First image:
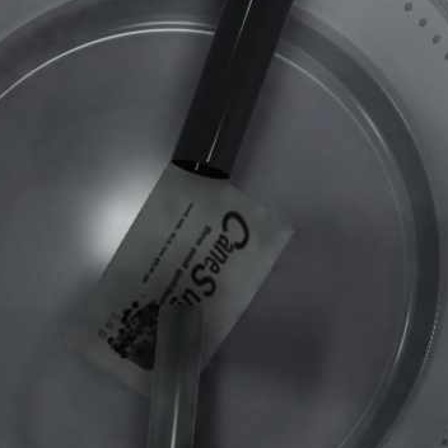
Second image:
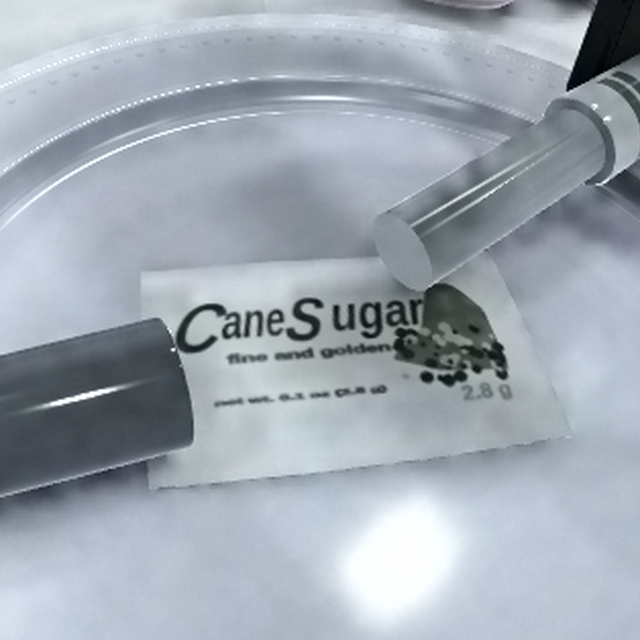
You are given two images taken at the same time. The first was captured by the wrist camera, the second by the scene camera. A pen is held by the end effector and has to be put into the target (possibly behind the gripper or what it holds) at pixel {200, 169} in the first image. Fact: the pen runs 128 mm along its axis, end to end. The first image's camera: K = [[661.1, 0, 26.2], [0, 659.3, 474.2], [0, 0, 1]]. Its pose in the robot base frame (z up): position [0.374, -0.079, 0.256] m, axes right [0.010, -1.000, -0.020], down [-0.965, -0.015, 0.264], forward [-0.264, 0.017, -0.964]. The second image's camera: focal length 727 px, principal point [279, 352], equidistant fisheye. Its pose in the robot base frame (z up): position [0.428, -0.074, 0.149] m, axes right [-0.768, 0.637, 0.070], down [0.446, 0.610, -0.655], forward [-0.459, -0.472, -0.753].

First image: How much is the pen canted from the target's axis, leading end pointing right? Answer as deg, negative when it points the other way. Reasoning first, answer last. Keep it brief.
Leading end at [182, 308]
30 mm back along its center line: [170, 433]
If it were straight, that would be at [139, 424]
The difference has a component of 30.9 px right
At about 4.07 px/mm, that's 30.9 / 4.07 = 7.6 mm
Its tail end leans asin(7.6 / 30) = 15° that way, so its leading end points left
Final answer: -15
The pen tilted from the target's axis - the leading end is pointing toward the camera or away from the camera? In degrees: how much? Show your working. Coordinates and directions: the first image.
If it were straight, the pen would be seen about 90° from end-on
It's seen about 80° from end-on
Its tail end leans 90 - 80 = 10° toward the camera, so its leading end points away from the camera
Final answer: away, 10 degrees
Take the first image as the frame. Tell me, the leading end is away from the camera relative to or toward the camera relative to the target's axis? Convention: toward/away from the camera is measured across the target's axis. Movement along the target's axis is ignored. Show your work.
The first image: leading end at [182, 308], target at [200, 169]
The second image: leading end at [401, 252], target at [172, 382]
Let g be the gap along the axis, d the offset away from the first image's camera, and s the offset to the right in the first image
s ≈ 7.0 mm
In the first image it looks 29.6 mm out along the axis: 0.98 g + 0.17 d = 29.6
In the second image it looks -8.5 mm across the axis (down is positive): 0.46 d - 0.89 s = -8.5
Solving: g = 31.1 mm, d = -4.9 mm
Final answer: toward
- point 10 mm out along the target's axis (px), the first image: [184, 213]
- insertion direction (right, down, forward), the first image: [0.29, -0.91, -0.30]
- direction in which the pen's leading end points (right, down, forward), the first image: [0.07, -0.99, -0.09]
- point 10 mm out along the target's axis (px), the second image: [257, 361]
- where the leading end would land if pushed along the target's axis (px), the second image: [155, 304]
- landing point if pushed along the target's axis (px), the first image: [231, 173]
